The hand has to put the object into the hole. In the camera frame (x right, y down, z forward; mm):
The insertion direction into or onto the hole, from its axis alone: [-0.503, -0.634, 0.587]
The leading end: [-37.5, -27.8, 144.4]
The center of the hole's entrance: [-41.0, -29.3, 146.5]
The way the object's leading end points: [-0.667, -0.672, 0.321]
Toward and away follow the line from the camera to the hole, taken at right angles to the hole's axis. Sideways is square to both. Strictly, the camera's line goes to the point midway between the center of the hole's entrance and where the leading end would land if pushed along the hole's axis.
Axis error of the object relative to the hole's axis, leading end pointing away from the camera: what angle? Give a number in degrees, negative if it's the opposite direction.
-16
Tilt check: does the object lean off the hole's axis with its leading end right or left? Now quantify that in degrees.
8 deg left
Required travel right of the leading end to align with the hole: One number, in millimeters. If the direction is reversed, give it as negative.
-1.8
